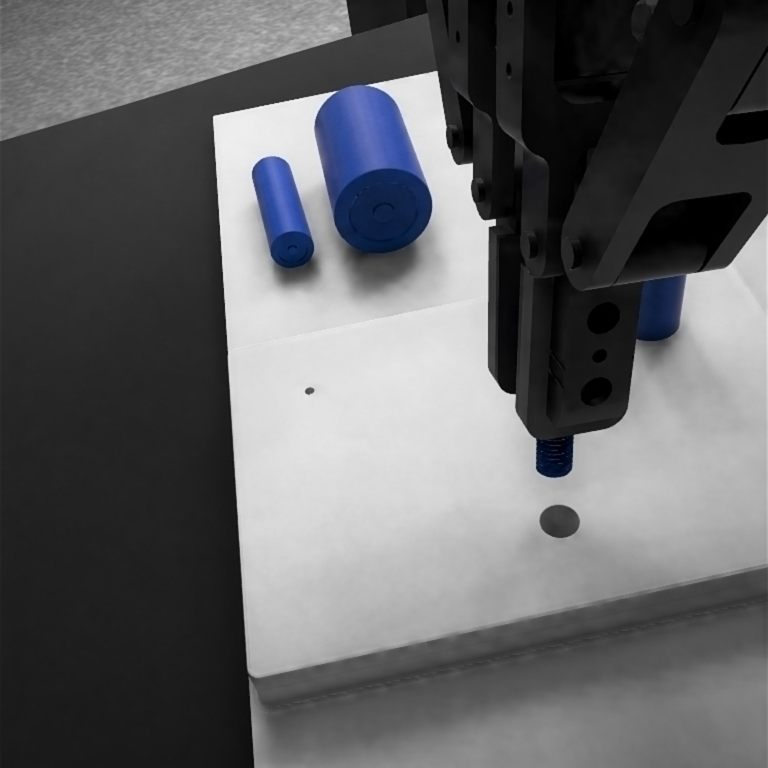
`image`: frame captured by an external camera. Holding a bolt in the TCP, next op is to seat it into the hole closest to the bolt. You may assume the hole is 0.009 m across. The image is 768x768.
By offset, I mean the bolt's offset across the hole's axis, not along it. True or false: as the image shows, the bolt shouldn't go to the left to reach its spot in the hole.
True
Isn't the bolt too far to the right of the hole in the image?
No
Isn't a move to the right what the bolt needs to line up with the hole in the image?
Yes
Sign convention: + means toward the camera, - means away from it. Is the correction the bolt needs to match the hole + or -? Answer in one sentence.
The correction is +.
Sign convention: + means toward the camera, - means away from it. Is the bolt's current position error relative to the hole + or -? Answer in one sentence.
The error is -.
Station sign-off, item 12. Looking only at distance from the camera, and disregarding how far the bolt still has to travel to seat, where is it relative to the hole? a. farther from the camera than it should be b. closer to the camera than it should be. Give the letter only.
a
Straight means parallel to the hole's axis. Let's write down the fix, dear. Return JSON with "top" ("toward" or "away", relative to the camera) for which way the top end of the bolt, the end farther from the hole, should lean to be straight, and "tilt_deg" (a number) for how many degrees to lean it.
{"top": "toward", "tilt_deg": 13}
